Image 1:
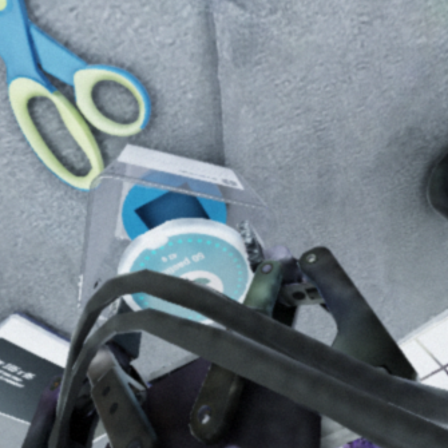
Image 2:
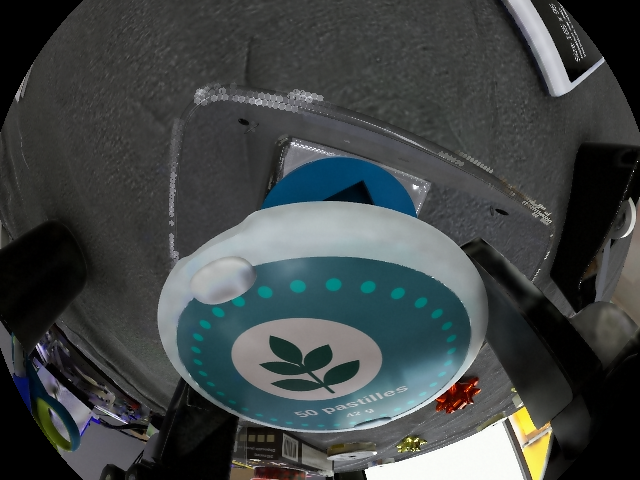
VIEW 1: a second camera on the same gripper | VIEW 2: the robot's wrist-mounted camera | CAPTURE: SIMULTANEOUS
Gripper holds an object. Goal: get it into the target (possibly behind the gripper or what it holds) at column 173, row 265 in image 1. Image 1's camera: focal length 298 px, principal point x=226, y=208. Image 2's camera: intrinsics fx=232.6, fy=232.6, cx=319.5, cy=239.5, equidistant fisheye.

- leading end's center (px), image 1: x=189, y=275
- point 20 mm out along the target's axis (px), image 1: x=172, y=290
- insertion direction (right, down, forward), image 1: [-0.14, -0.49, 0.86]
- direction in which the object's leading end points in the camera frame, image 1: [-0.14, -0.49, 0.86]
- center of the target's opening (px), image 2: x=359, y=343
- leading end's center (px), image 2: x=324, y=367
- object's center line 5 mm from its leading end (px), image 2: x=324, y=385
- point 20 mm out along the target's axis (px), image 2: x=370, y=412
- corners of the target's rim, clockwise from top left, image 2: x=190, y=94, x=556, y=231, x=412, y=410, x=196, y=384
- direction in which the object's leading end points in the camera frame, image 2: [-0.01, -0.43, 0.90]
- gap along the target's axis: 0.0080 m
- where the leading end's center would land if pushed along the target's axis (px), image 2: x=323, y=341
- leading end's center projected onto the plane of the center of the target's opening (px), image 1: x=189, y=266
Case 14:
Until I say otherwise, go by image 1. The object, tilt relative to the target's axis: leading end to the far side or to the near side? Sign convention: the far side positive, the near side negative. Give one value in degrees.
0
